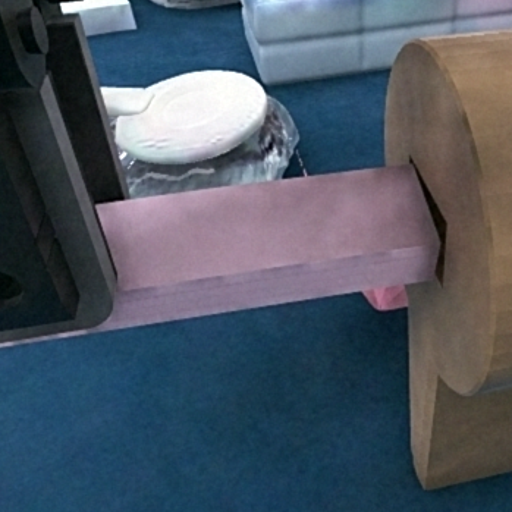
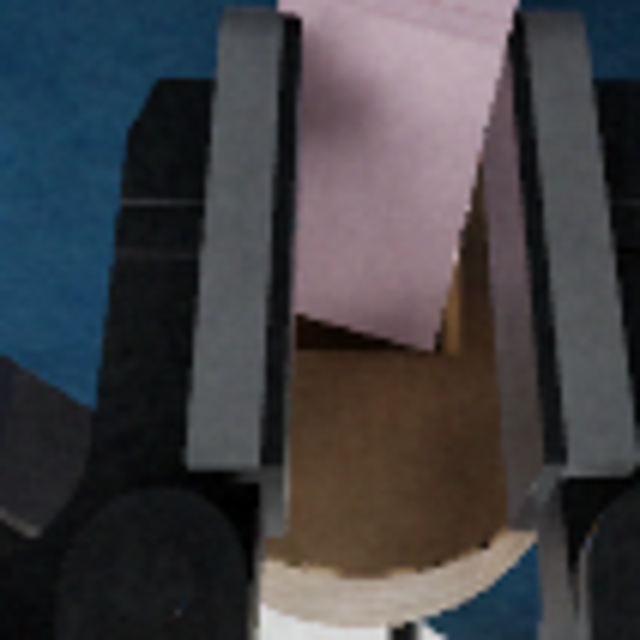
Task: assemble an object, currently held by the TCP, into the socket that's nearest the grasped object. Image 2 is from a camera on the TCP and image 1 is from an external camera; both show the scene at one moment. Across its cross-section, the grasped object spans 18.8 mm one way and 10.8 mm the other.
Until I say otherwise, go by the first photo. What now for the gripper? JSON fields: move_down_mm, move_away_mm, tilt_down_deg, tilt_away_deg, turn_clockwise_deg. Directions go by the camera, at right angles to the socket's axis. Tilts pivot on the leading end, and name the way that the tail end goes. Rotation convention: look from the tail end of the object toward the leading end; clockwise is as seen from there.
{"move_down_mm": -0.2, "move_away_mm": -0.2, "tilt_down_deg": 1, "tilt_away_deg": 0, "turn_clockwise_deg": -14}
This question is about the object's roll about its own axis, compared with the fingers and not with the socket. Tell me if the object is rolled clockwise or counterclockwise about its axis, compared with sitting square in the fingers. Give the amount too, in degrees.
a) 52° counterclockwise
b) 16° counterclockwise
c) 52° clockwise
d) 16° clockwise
d
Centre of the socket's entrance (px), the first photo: (425,219)
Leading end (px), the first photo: (422,220)
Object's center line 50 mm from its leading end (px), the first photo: (136,260)
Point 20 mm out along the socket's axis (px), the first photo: (316,236)
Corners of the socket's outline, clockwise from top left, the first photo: (409,154), (447,223), (442,289), (408,216)
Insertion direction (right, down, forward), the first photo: [0.97, -0.15, 0.17]
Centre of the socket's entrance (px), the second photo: (369,292)
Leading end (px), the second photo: (370,288)
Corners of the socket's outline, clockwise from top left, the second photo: (282,233), (459,237), (460,353), (274,350)
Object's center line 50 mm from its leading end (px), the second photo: (389,114)
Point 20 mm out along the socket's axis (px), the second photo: (374,231)
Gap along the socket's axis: 0.5 mm
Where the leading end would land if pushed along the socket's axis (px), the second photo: (370,289)
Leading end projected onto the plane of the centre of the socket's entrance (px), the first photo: (425,220)
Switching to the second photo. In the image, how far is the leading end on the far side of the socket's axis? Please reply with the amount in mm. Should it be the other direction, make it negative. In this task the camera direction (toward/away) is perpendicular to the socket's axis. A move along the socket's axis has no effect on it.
0.3
